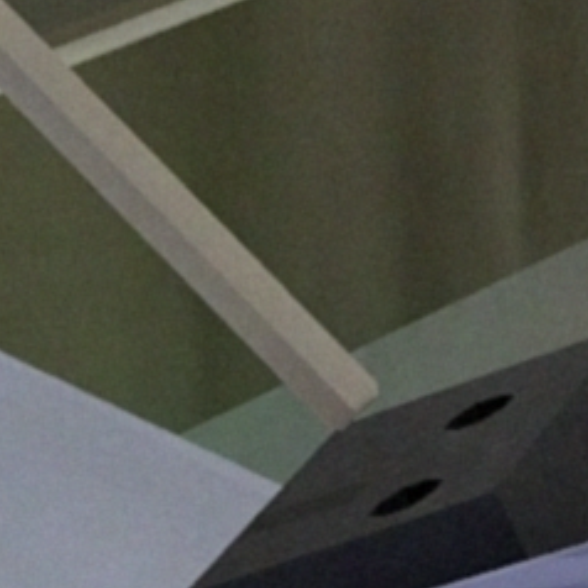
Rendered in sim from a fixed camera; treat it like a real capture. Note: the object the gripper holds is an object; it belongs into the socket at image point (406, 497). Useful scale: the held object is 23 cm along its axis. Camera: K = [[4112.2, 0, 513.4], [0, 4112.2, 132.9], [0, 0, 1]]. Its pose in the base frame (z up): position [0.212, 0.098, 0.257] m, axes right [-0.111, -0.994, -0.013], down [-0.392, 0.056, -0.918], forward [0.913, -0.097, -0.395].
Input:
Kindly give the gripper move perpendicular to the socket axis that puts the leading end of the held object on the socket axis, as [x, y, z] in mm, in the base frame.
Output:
[-9.1, -0.6, 2.7]
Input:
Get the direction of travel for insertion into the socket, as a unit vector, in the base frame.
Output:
[-0.24, -0.39, -0.89]
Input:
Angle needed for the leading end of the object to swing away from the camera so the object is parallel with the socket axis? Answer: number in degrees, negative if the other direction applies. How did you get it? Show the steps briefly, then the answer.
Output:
If it were straight, the object would be seen about 77° from end-on
It's seen about 92° from end-on
Its tail end leans 92 - 77 = 15° away from the camera, so its leading end points toward the camera
So: +15
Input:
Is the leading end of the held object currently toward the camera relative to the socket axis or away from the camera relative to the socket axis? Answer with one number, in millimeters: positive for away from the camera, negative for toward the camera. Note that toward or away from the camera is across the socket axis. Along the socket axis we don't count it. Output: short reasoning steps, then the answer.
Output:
Leading end at (359, 412), socket at (406, 497)
Gap along the axis ≈ 7.3 mm
Pushed straight in, it lands at (392, 478)
Its miss has a component of 23.7 px away from the camera
Scale that way ≈ 2.5 px/mm
Offset = 23.7 / 2.5 = 9.5 mm
So: +9.5
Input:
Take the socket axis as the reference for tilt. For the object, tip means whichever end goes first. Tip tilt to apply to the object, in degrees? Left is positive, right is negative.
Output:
+18°
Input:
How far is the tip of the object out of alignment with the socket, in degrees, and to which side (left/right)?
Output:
18 degrees, right
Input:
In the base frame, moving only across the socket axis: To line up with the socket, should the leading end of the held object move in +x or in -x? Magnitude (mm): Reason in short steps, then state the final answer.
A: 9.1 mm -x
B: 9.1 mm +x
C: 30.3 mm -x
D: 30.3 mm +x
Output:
Move right ≈ 0.4 mm, along [0.13, -0.92, 0.37]
Move away from the camera ≈ -9.5 mm, along [0.96, 0.03, -0.27]
x: 0.4 × 0.13 + -9.5 × 0.96 = -9.1 mm
So: A
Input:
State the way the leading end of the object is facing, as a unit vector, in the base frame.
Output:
[-0.41, -0.65, -0.64]
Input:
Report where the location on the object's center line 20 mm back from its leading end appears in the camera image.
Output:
(215, 264)
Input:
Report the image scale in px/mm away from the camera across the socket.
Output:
2.6
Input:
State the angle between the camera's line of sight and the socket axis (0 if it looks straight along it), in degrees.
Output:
76
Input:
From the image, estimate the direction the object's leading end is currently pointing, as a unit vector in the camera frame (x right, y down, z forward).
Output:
[0.70, 0.71, -0.06]
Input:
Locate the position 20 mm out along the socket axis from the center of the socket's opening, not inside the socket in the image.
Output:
(314, 311)
